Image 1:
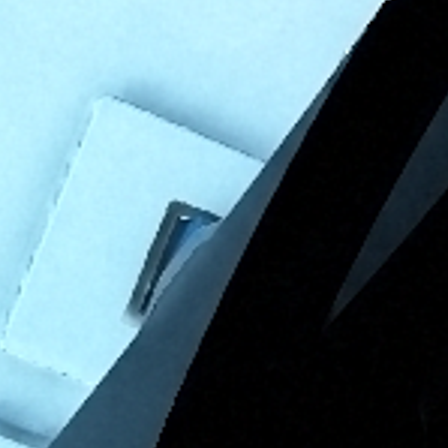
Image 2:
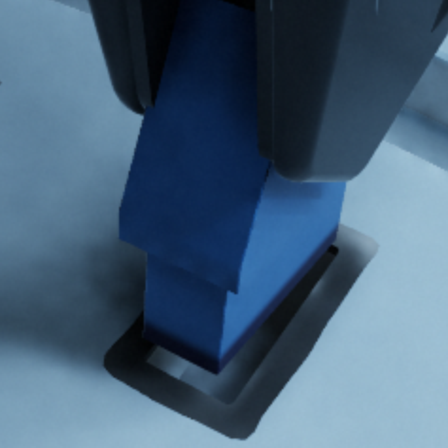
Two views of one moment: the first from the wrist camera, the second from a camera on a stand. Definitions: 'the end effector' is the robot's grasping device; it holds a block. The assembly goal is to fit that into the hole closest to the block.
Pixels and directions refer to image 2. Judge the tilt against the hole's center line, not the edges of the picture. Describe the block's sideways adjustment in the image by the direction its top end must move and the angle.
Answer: Right, 3.8°
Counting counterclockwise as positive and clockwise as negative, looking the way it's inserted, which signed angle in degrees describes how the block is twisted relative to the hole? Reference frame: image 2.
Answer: -3.4°
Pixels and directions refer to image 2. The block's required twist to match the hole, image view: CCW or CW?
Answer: CCW
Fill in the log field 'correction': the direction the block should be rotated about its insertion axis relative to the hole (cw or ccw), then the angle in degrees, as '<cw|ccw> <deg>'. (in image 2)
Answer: ccw 3.4
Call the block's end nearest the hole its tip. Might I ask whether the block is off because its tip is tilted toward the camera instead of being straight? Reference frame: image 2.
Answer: Yes
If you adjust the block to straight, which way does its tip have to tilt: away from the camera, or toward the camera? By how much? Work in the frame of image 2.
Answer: Away from the camera, 3.6 degrees
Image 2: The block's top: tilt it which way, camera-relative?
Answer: Toward the camera.
